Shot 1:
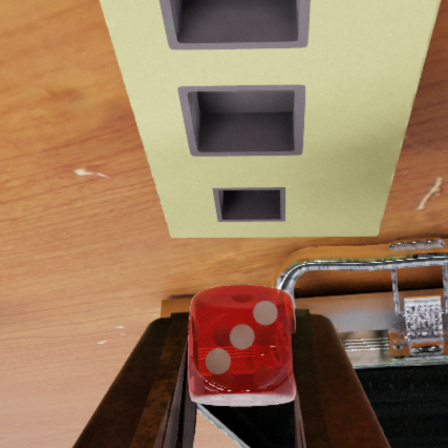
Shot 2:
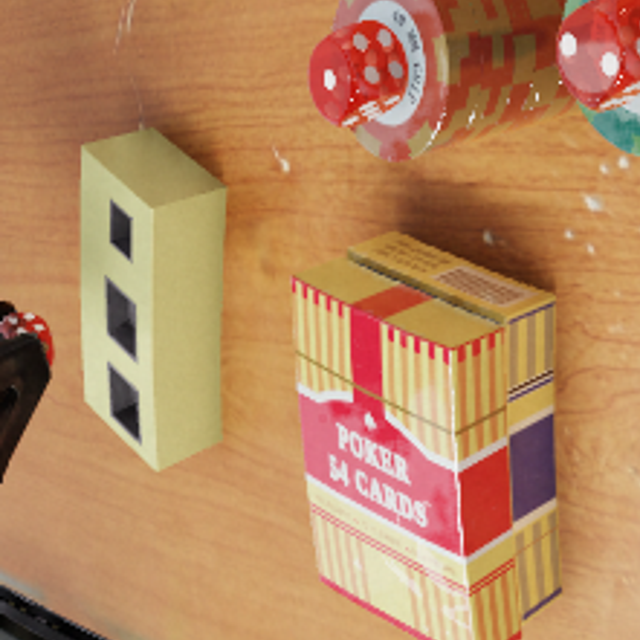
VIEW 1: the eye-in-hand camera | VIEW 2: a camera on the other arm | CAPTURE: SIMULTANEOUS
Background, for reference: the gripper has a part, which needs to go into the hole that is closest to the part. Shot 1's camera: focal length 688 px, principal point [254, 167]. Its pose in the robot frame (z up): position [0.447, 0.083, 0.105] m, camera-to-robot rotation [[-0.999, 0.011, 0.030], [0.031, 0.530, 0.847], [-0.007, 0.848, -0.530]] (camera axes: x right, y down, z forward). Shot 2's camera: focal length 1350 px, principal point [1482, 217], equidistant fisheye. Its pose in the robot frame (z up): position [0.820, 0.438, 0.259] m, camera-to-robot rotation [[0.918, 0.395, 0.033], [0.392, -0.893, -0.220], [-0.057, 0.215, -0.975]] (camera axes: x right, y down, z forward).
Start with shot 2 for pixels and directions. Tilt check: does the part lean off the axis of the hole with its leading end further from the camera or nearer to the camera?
further
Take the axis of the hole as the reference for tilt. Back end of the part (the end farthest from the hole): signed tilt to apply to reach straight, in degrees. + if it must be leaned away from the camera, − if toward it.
3°
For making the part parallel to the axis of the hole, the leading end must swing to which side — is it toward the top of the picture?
yes
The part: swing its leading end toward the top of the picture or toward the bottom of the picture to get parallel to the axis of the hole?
up
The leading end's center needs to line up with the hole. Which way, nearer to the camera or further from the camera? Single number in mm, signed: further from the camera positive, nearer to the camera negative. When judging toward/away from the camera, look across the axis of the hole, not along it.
0.9
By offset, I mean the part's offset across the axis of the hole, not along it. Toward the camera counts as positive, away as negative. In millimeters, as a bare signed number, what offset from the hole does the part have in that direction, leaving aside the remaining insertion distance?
0.9
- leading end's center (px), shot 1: [242, 297]
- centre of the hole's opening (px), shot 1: [244, 123]
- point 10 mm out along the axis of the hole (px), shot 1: [243, 169]
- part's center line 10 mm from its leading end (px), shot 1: [242, 360]
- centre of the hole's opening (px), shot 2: [121, 319]
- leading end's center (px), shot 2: [43, 343]
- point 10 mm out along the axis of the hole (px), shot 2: [98, 328]
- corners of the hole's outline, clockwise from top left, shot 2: [107, 280], [134, 306], [135, 359], [108, 332]
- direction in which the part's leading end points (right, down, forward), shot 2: [0.02, -0.11, 0.99]
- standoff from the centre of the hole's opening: 32.8 mm
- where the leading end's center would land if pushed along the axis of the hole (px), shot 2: [120, 314]
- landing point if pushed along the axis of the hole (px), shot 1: [245, 129]
